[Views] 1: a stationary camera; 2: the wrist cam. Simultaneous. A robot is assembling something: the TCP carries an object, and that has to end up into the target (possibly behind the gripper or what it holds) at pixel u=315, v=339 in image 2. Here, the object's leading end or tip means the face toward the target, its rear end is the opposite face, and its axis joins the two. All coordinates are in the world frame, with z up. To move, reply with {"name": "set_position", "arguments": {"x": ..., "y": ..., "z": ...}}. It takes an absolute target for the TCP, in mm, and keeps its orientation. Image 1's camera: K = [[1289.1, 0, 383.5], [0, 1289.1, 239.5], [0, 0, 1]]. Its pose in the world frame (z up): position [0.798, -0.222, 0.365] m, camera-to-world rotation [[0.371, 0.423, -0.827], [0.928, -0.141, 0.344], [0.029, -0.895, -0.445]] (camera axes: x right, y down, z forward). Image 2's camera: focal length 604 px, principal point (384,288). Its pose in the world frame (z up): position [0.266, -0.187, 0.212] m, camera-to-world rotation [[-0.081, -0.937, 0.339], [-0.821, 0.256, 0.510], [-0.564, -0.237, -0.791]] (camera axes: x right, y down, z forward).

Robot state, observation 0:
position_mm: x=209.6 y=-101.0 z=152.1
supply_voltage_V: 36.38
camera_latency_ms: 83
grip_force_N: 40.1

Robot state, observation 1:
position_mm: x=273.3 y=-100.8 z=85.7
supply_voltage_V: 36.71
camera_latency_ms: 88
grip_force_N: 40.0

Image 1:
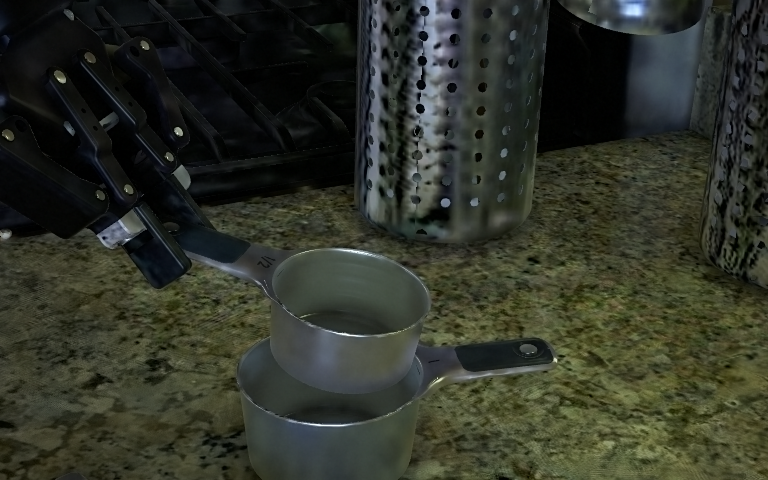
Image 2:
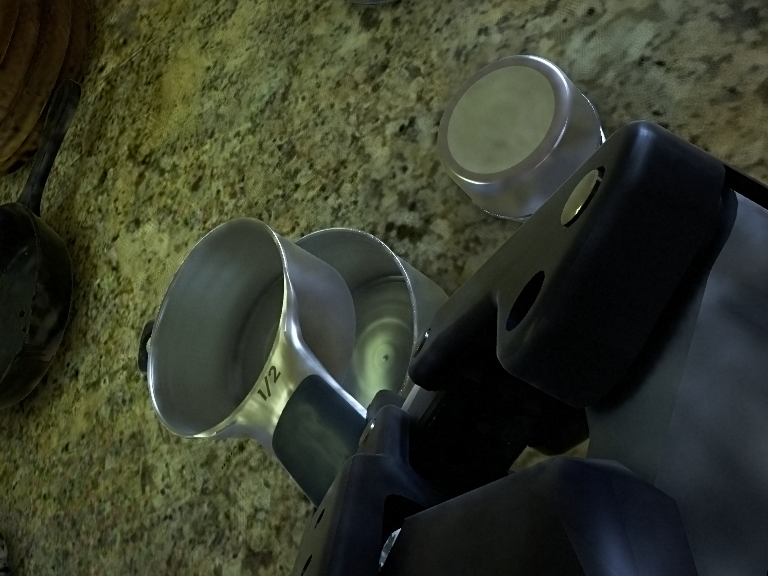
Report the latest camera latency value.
88 ms
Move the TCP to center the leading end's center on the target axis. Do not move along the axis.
{"name": "set_position", "arguments": {"x": 276.2, "y": -106.6, "z": 85.7}}
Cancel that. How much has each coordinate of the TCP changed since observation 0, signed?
x=63.7 y=0.2 z=-66.4
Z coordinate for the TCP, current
85.7
